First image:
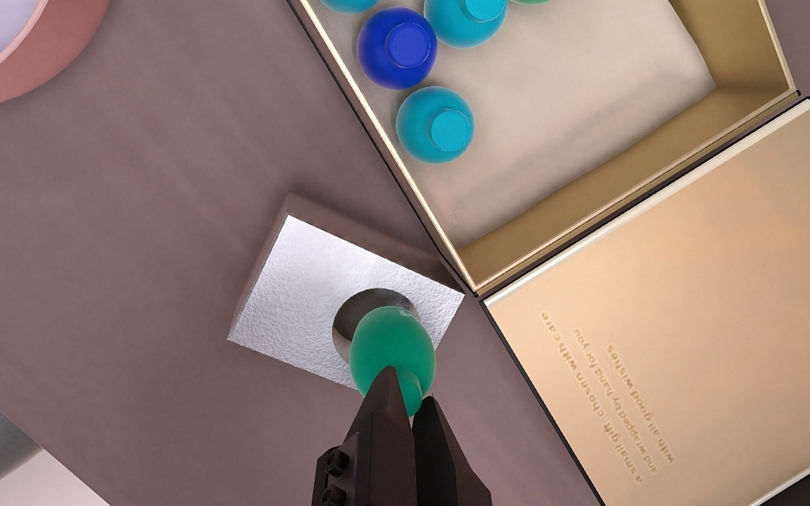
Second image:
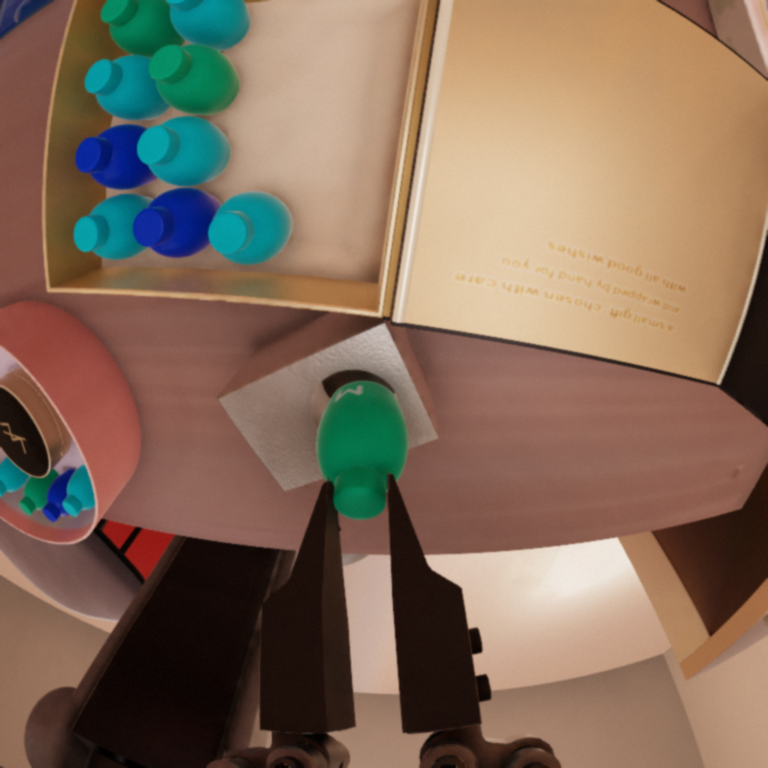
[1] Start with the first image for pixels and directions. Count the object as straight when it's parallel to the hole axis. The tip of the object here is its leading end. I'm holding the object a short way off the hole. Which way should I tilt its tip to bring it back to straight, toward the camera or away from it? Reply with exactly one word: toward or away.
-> away
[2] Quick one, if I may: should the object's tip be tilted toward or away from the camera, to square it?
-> Away
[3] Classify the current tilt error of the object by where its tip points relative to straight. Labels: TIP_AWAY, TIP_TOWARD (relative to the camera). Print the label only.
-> TIP_TOWARD
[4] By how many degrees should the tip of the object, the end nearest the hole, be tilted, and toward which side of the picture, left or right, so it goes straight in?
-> 5° to the left
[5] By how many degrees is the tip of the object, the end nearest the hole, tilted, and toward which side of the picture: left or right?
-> 5° to the right
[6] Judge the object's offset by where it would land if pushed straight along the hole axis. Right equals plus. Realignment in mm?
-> -3.3 mm
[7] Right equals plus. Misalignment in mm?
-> 3.3 mm
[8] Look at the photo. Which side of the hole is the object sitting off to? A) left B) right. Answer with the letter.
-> B
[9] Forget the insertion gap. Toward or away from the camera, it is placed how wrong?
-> Too far away from the camera
